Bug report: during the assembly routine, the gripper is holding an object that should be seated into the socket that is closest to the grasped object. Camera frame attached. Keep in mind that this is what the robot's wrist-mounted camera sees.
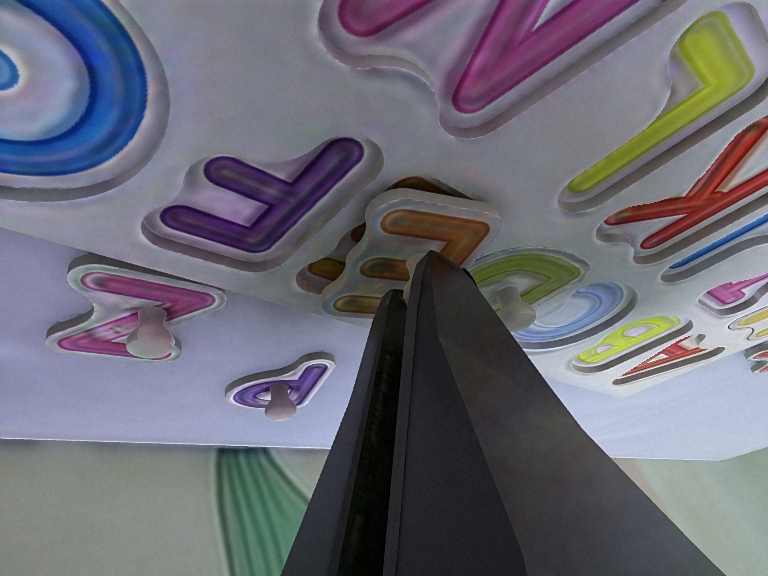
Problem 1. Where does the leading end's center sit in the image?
(403, 259)
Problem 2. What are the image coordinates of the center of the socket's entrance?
(393, 253)
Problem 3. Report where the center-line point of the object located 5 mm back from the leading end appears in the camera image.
(407, 277)
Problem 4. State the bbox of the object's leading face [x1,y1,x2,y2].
[321, 188, 498, 311]
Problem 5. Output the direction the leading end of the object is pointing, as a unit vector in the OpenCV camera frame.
[-0.17, -0.83, 0.53]
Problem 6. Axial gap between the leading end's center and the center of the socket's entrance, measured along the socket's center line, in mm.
2 mm
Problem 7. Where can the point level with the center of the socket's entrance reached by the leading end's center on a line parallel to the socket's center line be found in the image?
(401, 252)
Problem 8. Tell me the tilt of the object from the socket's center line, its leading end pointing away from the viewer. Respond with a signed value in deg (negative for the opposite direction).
0
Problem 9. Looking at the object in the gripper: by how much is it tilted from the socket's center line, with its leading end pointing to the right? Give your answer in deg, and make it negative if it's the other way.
0
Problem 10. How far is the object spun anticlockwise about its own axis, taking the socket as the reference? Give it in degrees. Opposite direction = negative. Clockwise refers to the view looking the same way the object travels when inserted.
18
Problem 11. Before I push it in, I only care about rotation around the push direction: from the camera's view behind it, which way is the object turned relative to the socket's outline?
Counterclockwise
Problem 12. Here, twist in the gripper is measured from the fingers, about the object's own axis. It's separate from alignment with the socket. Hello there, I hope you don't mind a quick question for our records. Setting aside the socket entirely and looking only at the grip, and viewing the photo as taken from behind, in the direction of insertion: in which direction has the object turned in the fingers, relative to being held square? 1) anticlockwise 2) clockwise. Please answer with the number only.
1
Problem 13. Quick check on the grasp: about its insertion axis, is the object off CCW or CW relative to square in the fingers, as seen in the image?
CCW
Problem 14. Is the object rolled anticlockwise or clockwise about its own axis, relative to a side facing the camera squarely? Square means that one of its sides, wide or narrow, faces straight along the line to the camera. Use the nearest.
clockwise
